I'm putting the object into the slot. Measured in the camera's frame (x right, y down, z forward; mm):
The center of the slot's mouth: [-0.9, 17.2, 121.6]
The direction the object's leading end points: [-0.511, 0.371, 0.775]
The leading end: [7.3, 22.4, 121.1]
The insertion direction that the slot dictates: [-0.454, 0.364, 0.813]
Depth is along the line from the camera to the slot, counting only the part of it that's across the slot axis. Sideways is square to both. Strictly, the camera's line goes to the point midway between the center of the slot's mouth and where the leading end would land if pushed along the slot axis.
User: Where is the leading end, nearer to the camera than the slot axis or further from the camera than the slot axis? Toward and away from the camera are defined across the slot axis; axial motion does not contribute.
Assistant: further
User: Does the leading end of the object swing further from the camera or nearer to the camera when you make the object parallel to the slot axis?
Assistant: further
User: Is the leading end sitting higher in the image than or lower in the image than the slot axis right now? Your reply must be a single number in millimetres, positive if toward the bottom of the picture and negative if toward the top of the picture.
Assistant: 8.3
